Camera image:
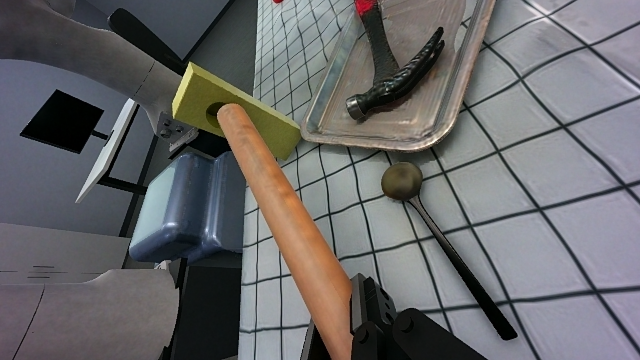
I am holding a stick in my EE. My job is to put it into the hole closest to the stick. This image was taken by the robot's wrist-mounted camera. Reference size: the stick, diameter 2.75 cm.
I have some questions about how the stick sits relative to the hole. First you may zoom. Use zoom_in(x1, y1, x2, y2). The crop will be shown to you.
zoom_in(160, 70, 290, 200)
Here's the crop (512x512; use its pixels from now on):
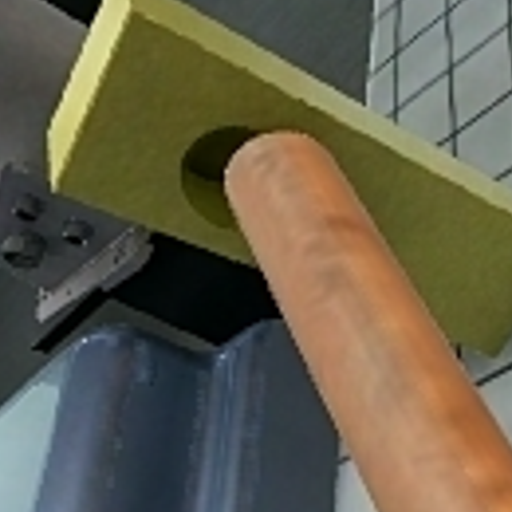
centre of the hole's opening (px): [241, 180]
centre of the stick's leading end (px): [282, 180]
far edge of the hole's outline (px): [264, 227]
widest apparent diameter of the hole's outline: 119 px
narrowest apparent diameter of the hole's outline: 103 px
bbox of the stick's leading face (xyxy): [223, 129, 336, 227]
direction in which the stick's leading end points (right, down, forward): [-0.51, -0.69, 0.51]
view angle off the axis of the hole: 22.7 deg
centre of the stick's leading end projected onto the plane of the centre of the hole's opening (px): [268, 153]
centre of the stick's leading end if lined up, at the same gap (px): [253, 210]

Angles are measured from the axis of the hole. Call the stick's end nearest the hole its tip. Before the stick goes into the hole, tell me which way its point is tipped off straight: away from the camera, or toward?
Toward

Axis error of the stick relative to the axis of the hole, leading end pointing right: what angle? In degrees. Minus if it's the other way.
-1.2

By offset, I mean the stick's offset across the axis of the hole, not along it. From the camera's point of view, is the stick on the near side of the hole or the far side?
The near side.

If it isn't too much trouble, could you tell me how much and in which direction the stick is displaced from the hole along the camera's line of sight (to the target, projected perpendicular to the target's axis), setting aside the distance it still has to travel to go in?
4.7 mm toward the camera

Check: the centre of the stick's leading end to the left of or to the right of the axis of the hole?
right

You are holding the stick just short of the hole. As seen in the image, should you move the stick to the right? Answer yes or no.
No
